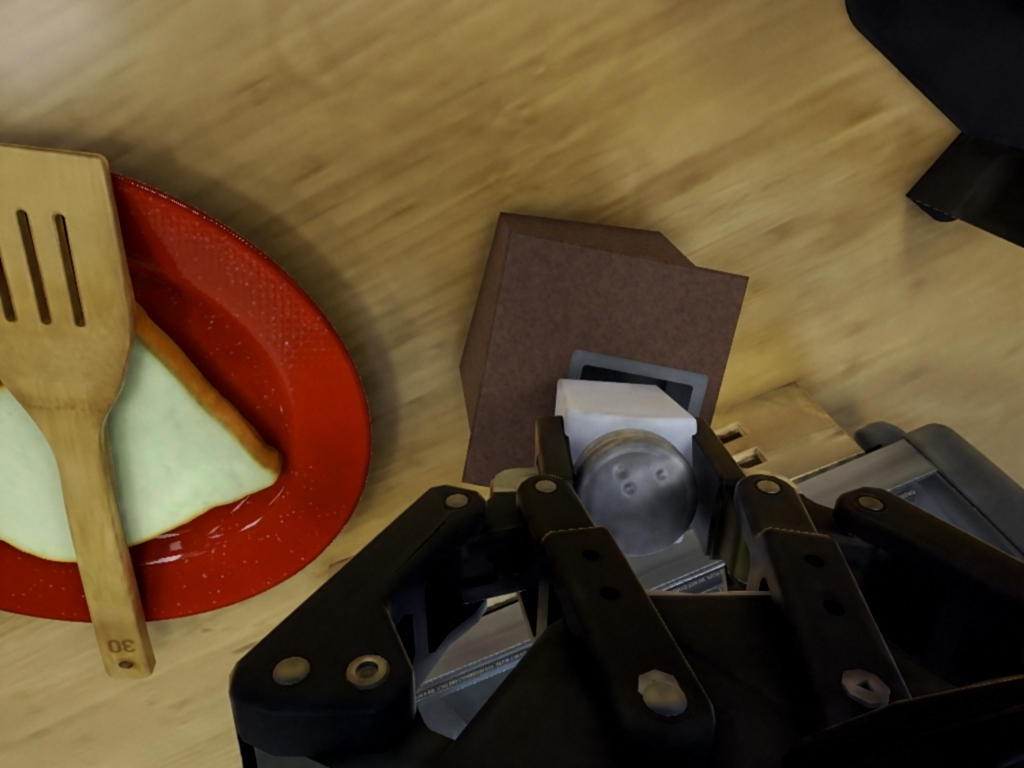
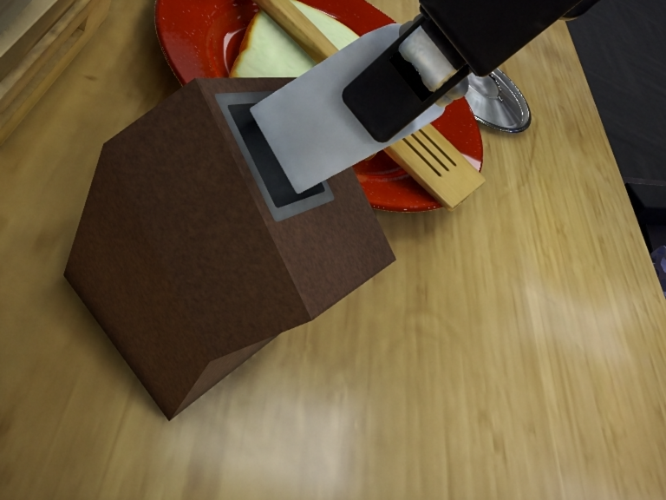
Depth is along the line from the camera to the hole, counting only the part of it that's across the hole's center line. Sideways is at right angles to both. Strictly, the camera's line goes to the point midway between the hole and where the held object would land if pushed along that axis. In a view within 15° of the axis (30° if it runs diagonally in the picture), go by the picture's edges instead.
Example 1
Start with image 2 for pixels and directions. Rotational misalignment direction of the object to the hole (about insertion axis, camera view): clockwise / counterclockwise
counterclockwise
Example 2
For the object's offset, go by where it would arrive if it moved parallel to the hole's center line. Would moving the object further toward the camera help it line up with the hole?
Yes
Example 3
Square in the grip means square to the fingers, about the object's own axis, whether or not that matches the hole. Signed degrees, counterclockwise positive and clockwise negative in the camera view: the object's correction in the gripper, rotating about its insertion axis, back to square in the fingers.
2°
